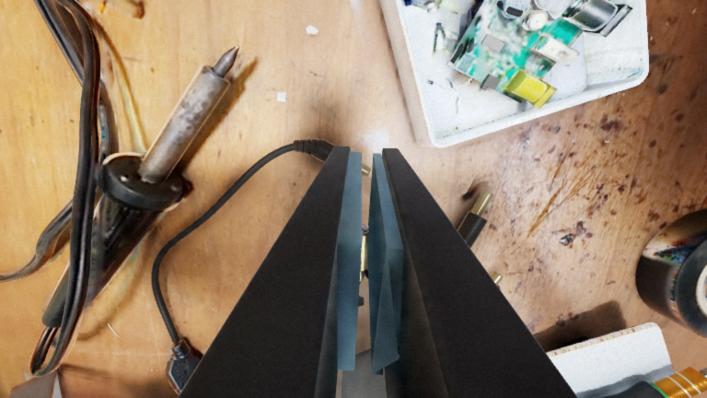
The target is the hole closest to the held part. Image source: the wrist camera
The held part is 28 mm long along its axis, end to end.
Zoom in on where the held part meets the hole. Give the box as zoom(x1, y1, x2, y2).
zoom(270, 190, 410, 330)
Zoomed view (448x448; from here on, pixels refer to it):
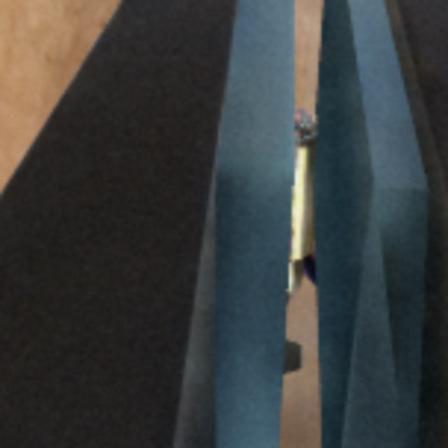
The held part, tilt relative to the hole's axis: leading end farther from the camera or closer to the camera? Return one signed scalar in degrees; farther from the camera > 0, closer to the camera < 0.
26
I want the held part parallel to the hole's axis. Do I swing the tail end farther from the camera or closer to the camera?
farther
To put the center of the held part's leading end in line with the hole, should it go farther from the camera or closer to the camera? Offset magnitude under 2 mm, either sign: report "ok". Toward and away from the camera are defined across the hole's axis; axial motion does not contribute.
closer
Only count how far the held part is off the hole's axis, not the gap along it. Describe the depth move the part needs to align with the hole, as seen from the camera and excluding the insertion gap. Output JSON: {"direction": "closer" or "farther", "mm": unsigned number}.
{"direction": "closer", "mm": 5.9}
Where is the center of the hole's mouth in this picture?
(271, 354)
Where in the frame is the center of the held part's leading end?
(289, 297)
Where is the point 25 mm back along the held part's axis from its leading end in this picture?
(297, 146)
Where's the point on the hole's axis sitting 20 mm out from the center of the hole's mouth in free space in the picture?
(279, 181)
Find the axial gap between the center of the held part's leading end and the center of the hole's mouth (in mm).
3.3 mm
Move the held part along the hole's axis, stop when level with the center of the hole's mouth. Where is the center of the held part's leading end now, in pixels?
(287, 322)
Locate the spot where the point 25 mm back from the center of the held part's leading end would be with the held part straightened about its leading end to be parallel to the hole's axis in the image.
(300, 86)
